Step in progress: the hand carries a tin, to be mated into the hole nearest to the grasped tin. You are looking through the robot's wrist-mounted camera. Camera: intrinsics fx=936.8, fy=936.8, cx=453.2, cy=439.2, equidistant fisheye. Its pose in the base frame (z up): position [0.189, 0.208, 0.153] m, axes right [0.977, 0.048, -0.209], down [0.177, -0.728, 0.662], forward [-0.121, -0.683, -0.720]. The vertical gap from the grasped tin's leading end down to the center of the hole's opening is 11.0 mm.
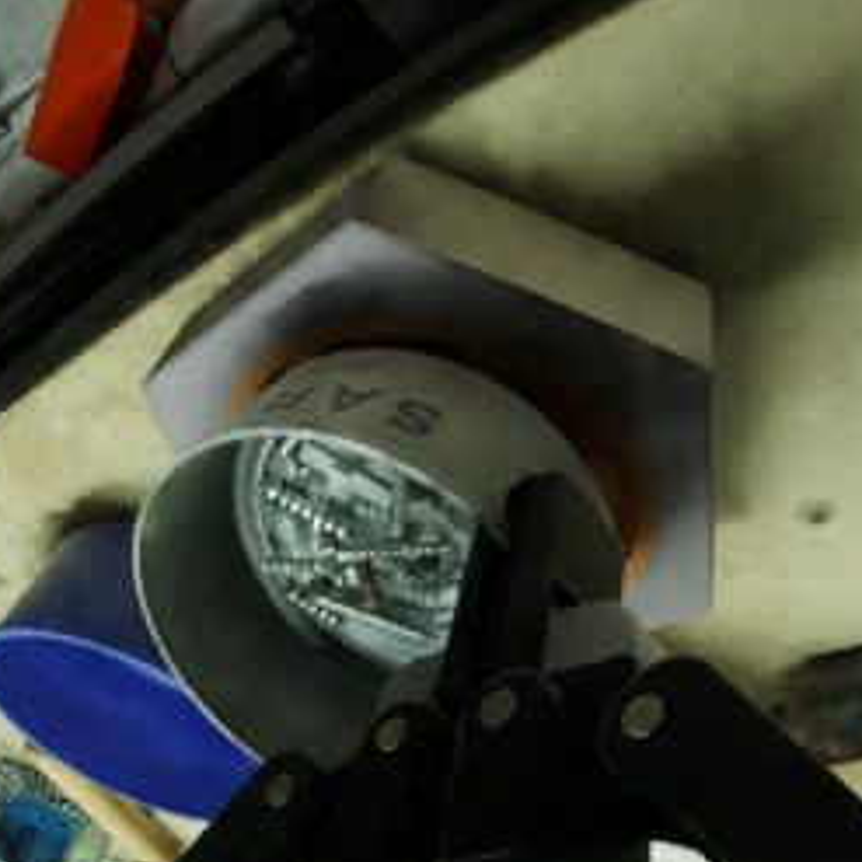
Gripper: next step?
Swing the tin's rear end 12° right and 11° farther from the camera, pivoting on its leading end. Move the tin 0.7 mm farther from the camera. Then slide it straight in.

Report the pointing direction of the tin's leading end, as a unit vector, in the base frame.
[0.17, -0.22, -0.96]

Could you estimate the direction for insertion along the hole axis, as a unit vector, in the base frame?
[0.00, 0.00, -1.00]

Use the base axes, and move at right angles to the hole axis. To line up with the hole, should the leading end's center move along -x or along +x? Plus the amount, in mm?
0.5 mm +x

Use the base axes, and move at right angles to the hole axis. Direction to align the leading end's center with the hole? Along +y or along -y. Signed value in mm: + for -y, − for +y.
0.8

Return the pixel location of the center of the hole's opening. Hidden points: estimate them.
(431, 504)

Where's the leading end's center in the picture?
(416, 541)

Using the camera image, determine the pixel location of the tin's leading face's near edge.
(481, 369)

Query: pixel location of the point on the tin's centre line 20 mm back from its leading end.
(373, 600)

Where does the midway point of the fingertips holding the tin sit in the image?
(554, 520)

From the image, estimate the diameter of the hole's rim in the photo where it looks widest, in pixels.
411

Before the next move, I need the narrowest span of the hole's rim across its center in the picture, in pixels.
278

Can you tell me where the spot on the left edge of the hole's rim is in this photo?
(238, 441)

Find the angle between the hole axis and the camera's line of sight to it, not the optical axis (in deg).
48

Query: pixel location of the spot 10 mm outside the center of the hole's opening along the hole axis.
(420, 540)

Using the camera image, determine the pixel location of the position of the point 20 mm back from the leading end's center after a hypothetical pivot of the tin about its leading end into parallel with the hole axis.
(390, 622)

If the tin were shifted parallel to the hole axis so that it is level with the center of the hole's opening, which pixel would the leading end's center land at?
(429, 501)
